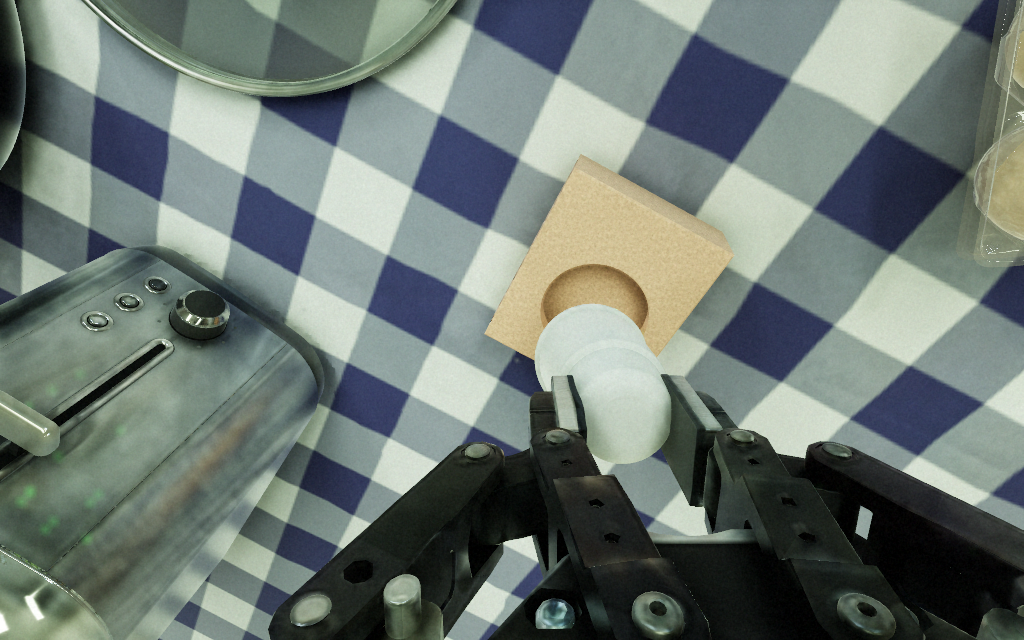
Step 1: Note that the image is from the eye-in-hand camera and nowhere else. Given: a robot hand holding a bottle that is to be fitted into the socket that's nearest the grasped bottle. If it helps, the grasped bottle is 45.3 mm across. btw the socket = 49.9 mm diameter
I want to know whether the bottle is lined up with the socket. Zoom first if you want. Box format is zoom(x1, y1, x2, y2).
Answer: zoom(380, 190, 800, 610)
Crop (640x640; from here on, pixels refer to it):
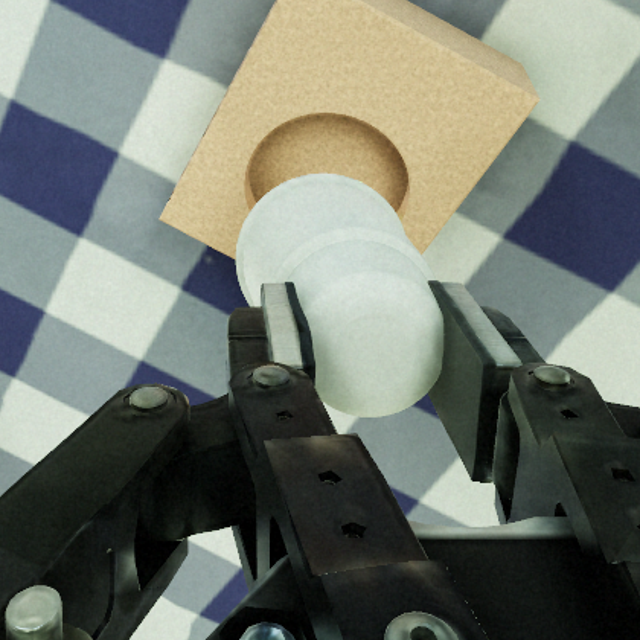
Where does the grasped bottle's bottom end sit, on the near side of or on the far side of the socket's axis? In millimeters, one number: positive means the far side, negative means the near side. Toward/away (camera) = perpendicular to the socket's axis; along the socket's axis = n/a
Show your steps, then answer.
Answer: Leading end at (320, 257), socket at (325, 189)
Gap along the axis ≈ 37.3 mm
Pushed straight in, it lands at (327, 196)
Its miss has a component of 5.8 px to the far side
Scale that way ≈ 2.95 px/mm
Offset = 5.8 / 2.95 = 2.0 mm
Answer: +2.0
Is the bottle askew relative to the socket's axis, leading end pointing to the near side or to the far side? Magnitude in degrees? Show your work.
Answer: Leading end at (320, 257)
50 mm back along its center line: (354, 315)
If it were straight, that would be at (306, 374)
The difference has a component of 56.9 px to the near side
At about 3.9 px/mm, that's 56.9 / 3.9 = 14.6 mm
Its tail end leans asin(14.6 / 50) = 17° that way, so its leading end points to the far side
Answer: Far side, 17°
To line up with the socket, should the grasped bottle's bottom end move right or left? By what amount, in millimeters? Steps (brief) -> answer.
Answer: Leading end at (320, 257), socket at (325, 189)
Gap along the axis ≈ 37.3 mm
Pushed straight in, it lands at (327, 196)
Its miss has a component of 2.9 px right
Scale that way ≈ 3.31 px/mm
Offset = 2.9 / 3.31 = 0.9 mm
Answer: Left, 0.9 mm
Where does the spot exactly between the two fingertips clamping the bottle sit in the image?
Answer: (355, 324)
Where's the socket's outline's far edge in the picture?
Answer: (317, 260)
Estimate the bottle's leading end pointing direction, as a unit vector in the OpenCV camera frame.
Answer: [0.00, -0.17, 0.99]
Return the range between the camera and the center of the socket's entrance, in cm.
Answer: 25.6 cm
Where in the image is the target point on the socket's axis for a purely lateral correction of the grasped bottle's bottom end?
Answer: (318, 250)
